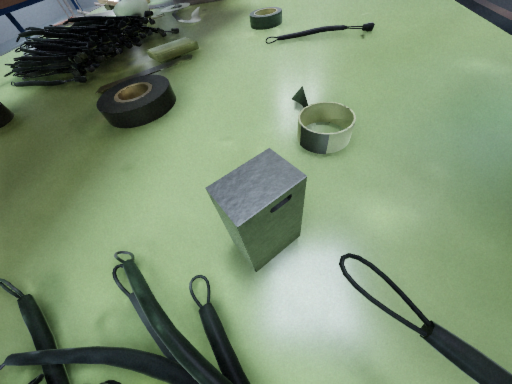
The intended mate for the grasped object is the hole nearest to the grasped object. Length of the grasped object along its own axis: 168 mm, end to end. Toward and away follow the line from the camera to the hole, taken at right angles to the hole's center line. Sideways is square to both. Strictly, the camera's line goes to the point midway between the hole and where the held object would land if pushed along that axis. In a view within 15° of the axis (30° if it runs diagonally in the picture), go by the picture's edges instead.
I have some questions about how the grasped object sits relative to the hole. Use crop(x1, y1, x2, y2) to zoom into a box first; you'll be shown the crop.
crop(170, 84, 470, 384)
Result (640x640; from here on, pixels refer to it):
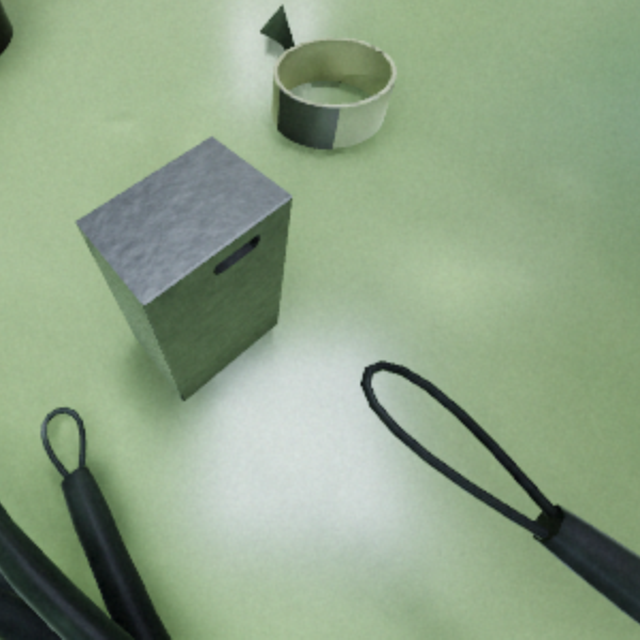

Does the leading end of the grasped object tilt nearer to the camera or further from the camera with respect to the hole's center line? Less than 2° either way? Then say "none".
nearer

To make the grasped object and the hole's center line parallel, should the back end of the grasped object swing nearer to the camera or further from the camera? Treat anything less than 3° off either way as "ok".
nearer
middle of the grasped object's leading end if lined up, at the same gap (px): (363, 372)
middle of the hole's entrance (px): (237, 255)

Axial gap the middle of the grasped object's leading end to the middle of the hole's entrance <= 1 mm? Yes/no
no
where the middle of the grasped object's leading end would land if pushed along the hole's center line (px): (232, 246)

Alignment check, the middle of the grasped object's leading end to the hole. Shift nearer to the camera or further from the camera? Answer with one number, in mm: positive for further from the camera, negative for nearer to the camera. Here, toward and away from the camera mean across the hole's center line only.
+4
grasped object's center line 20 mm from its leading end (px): (502, 482)
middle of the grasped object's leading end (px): (364, 367)

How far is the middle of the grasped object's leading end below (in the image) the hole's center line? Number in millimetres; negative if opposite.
-1

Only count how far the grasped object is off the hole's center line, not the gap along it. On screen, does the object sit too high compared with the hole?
Yes
